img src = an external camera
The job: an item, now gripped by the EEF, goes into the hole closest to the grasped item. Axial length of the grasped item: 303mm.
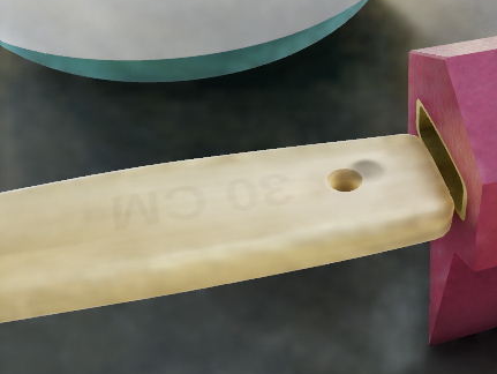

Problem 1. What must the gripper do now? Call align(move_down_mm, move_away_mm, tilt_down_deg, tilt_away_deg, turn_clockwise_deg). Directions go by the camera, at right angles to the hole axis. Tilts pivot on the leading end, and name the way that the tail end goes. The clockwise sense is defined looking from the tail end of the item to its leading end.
align(-4.6, 1.3, 3, 4, 0)
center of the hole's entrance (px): [439, 157]
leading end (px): [437, 181]
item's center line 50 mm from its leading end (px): [175, 223]
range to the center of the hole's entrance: 14.1 cm
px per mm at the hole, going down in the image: 4.9
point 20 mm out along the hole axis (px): [344, 177]
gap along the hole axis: 1.9 mm
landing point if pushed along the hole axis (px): [445, 179]
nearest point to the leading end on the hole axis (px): [430, 159]
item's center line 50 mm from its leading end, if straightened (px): [180, 238]
